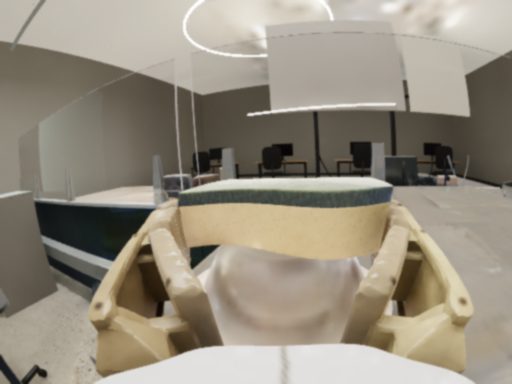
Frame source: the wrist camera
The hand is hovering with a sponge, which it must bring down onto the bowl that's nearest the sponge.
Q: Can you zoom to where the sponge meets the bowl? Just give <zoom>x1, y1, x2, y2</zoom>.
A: <zoom>130, 100, 390, 360</zoom>
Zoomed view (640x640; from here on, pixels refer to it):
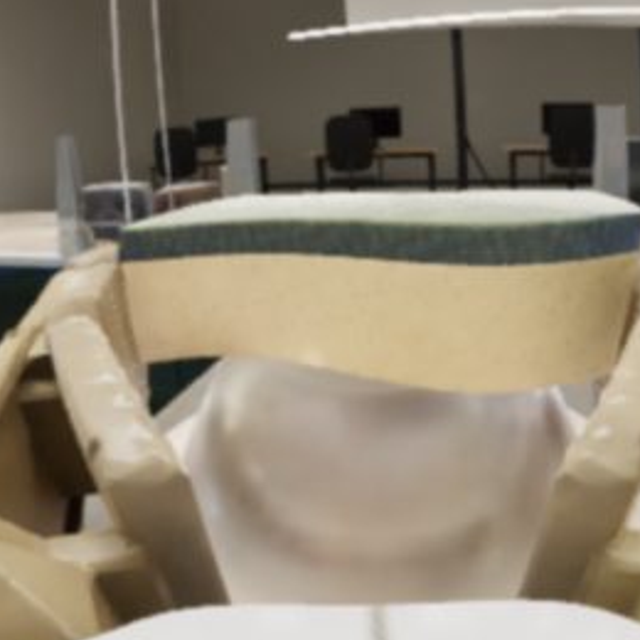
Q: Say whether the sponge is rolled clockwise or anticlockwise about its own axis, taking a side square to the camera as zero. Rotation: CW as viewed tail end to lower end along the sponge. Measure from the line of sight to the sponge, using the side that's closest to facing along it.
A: clockwise
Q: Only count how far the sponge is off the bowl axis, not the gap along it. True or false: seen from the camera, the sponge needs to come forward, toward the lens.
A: False
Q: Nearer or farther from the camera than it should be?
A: nearer
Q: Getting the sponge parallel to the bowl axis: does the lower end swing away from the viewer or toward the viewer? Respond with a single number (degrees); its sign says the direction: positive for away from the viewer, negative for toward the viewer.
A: 3
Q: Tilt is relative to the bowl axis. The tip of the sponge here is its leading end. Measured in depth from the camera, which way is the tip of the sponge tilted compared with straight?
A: Toward the camera
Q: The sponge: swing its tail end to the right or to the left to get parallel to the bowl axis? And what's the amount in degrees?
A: 0°
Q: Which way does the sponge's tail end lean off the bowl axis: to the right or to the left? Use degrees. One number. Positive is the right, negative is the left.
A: 0
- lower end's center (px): (378, 328)
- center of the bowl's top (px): (380, 337)
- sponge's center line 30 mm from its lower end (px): (373, 204)
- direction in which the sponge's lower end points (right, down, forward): [0.06, 0.99, 0.12]
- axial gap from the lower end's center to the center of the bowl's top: 6 mm
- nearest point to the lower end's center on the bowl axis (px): (379, 317)
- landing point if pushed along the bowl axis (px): (378, 350)
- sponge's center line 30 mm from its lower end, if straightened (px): (374, 205)
